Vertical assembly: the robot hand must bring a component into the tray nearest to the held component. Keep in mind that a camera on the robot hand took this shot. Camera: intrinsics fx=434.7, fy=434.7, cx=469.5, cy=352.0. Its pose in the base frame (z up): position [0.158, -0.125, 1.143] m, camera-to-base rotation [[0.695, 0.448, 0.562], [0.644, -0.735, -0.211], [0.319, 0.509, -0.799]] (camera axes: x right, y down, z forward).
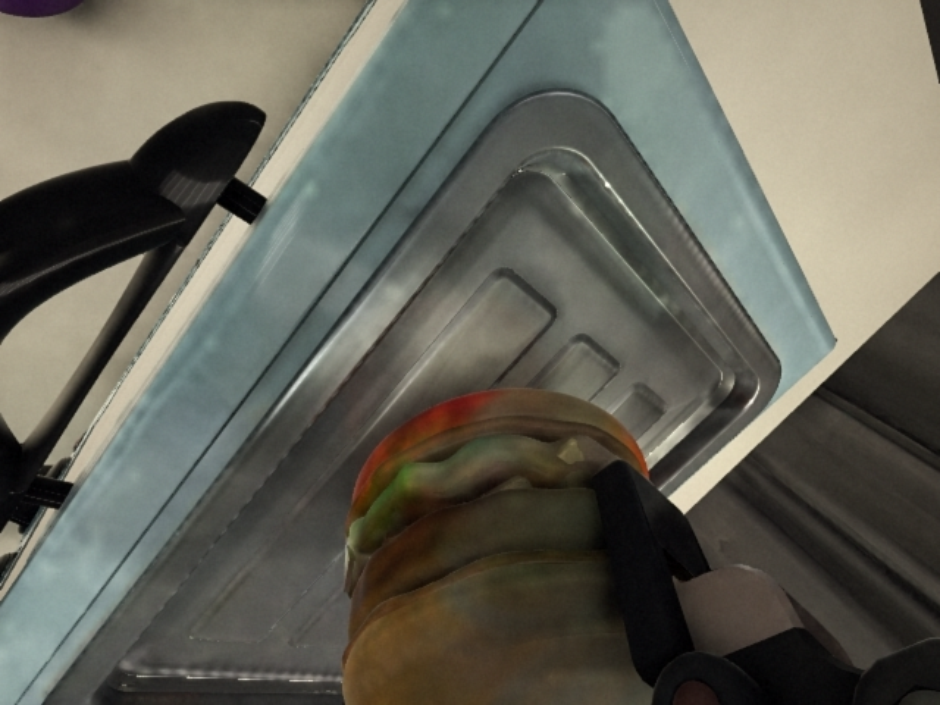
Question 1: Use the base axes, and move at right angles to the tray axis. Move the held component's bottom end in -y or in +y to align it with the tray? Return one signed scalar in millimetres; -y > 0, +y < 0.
31.1

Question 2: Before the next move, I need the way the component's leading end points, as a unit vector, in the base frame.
[0.12, 0.18, -0.98]

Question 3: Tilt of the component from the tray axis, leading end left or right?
right

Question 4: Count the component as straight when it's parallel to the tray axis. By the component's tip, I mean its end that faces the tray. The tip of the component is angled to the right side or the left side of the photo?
It is angled to the right side.

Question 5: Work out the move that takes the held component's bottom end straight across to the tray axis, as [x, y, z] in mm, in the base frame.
[13.8, -31.1, 0.0]

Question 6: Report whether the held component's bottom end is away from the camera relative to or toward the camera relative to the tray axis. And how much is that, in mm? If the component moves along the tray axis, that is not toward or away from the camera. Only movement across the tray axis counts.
28.6 mm toward

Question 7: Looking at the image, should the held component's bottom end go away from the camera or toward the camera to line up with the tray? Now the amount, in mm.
28.6 mm away

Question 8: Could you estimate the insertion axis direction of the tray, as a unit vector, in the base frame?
[0.00, 0.00, -1.00]

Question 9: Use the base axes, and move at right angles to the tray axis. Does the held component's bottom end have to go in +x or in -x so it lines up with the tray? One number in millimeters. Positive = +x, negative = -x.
13.8

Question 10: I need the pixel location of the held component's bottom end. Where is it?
[498, 488]

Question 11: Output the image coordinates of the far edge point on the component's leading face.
[519, 556]

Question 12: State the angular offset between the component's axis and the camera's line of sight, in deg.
54

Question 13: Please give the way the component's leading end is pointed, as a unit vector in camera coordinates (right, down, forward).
[-0.11, -0.57, 0.81]

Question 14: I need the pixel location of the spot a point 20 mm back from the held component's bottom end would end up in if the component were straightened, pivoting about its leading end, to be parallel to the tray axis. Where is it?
[528, 551]
